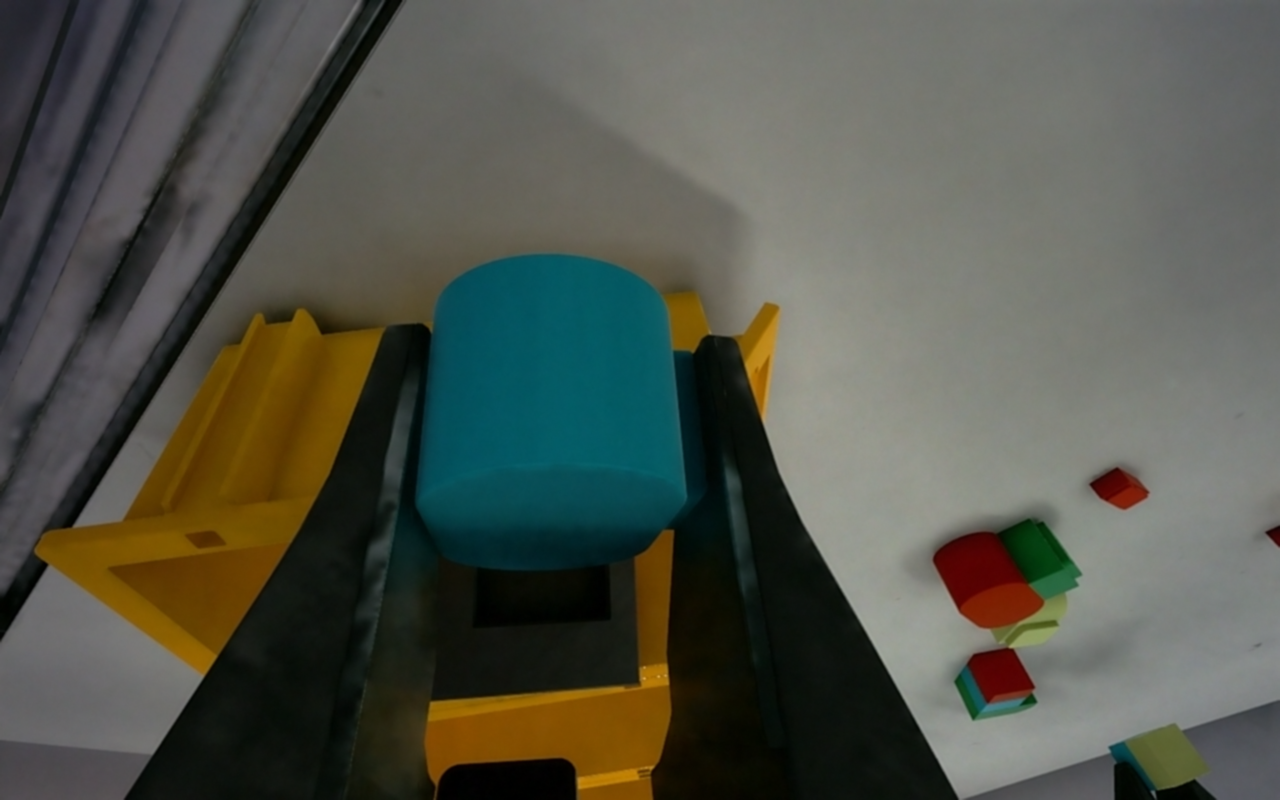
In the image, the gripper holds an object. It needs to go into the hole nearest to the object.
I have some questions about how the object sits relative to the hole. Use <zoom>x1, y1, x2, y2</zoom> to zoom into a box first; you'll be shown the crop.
<zoom>200, 200, 690, 690</zoom>
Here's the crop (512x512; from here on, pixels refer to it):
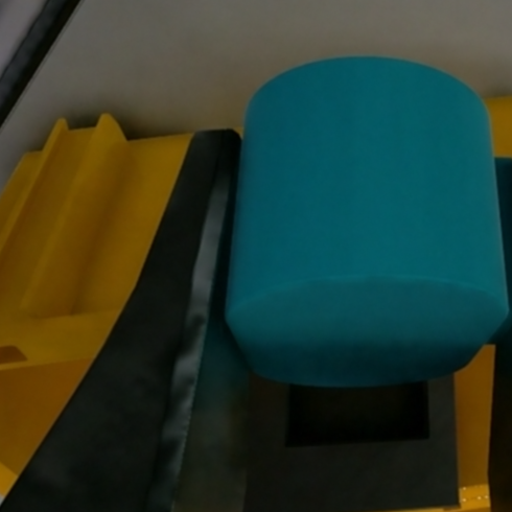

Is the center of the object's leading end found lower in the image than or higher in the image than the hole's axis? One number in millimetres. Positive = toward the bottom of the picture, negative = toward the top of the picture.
-13

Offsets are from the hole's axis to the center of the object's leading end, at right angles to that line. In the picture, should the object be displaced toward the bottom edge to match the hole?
Yes

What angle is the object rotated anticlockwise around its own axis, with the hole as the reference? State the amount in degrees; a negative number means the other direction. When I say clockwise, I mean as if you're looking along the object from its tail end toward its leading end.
-1

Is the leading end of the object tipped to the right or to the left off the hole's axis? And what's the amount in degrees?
0°

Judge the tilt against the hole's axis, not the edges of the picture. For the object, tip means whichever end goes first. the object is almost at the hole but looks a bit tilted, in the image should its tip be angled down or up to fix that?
its tip should be angled up.

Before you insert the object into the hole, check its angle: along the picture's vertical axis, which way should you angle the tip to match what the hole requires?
Up

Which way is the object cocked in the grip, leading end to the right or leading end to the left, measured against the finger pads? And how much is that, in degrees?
left, 1°
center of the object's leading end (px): (360, 310)
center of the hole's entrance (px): (358, 378)
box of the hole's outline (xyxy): [284, 314, 429, 447]
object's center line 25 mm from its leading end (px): (365, 268)
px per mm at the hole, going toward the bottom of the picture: 3.4

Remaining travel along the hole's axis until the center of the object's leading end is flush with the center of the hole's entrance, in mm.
Unclear from nearly end-on: about 54 to 76 mm. A side view would help.
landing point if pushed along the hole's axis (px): (356, 334)
